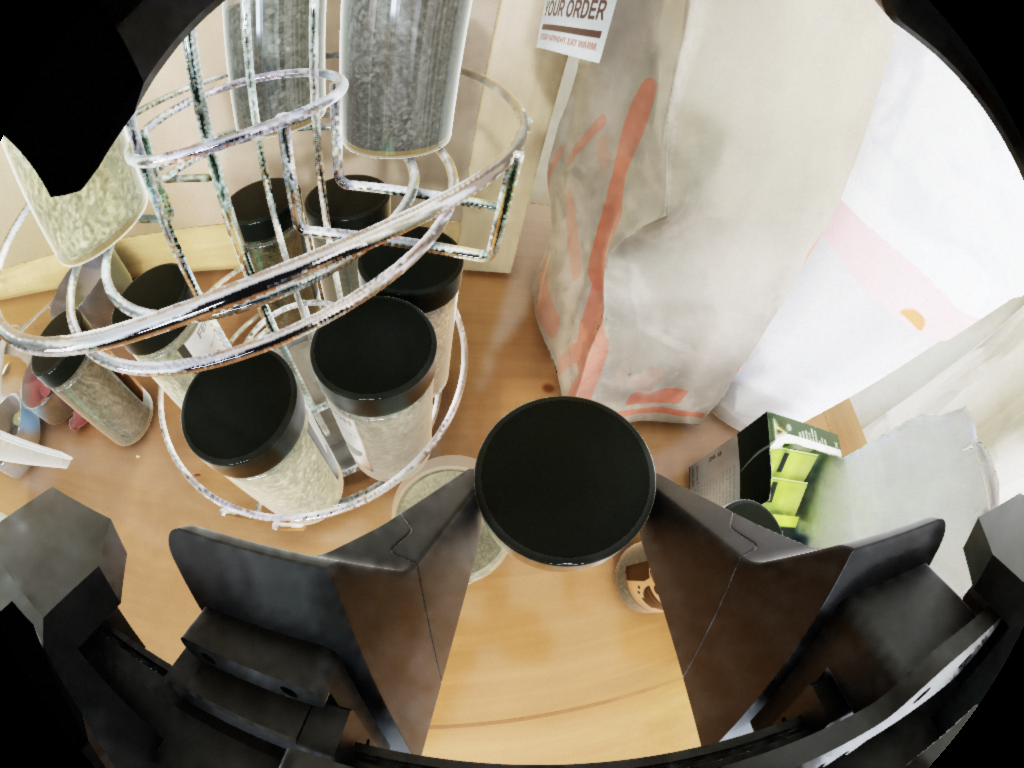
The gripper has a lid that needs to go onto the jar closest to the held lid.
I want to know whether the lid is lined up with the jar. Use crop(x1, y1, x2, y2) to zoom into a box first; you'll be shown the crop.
crop(270, 320, 710, 760)
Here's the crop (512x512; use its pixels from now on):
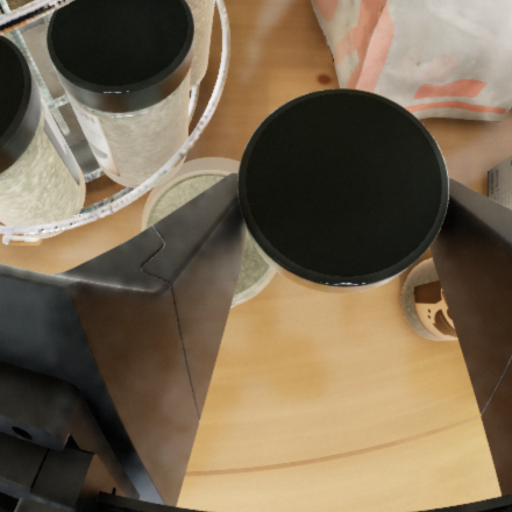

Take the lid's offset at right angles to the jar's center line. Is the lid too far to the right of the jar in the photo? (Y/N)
Y

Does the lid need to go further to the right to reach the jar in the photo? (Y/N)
N

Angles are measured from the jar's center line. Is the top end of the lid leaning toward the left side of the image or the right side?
Left side

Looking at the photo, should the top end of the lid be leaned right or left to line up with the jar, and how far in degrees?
Right, 13°

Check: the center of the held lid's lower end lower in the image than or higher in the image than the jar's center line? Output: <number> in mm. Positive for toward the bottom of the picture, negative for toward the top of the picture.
-2.5

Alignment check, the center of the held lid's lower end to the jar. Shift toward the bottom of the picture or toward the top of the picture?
down

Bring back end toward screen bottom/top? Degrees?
Toward screen bottom, 3°

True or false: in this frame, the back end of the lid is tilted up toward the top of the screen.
True

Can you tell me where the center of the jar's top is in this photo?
(213, 235)

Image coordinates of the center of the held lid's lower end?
(340, 197)

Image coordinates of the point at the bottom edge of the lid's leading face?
(344, 294)

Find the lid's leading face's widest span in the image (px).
193 px

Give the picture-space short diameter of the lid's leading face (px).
180 px

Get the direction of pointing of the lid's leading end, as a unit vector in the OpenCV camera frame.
[0.02, 0.56, 0.83]

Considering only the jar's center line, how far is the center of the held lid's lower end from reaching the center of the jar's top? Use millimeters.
Unclear when looking along the axis: probably 27 to 42 mm. A look from the side would help.

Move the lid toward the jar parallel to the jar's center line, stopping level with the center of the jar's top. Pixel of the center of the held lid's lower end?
(300, 231)

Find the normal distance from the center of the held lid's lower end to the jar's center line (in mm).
26.4 mm
